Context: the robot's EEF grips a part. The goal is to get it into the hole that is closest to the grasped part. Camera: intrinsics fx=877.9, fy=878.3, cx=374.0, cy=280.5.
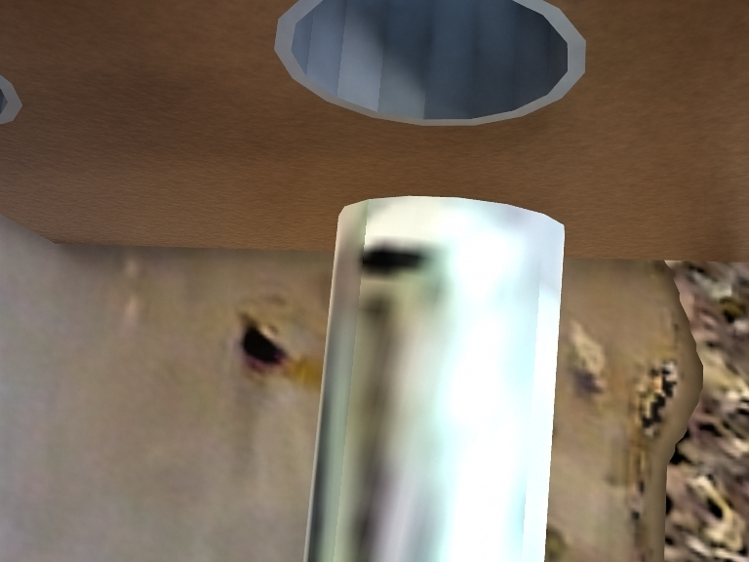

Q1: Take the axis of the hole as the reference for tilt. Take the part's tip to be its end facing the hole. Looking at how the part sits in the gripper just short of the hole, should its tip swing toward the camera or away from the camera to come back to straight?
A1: Its tip should swing 5° away from the camera.
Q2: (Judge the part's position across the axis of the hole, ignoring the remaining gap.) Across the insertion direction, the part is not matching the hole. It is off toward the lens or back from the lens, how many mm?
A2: Back from the lens, 8.1 mm.
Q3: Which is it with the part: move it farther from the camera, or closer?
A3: Move it closer to the camera, 8.1 mm.
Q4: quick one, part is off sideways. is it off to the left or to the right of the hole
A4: to the right
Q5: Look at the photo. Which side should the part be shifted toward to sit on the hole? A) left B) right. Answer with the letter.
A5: A
